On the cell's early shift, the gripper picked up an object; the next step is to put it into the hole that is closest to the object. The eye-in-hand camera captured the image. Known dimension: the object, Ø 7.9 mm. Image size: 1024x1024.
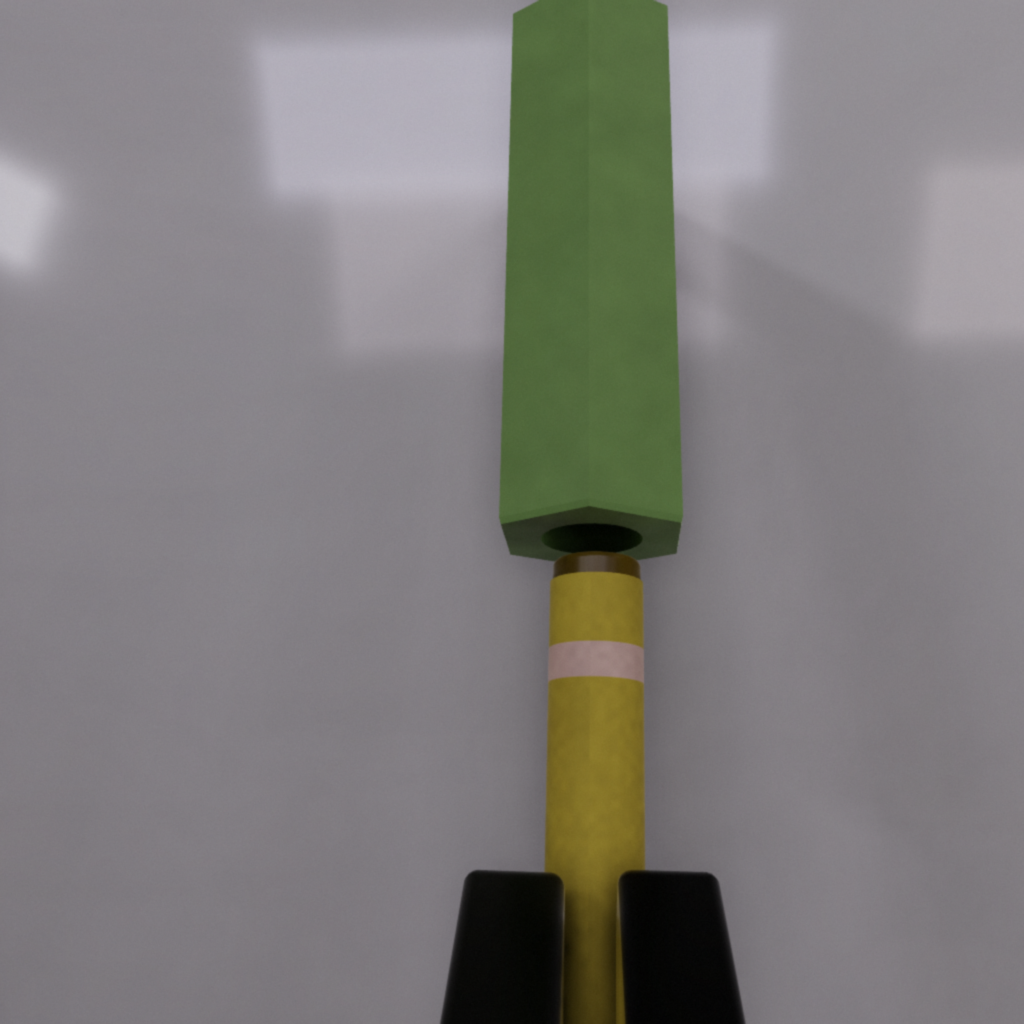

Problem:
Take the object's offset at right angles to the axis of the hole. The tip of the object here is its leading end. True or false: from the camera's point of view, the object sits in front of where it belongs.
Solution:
True
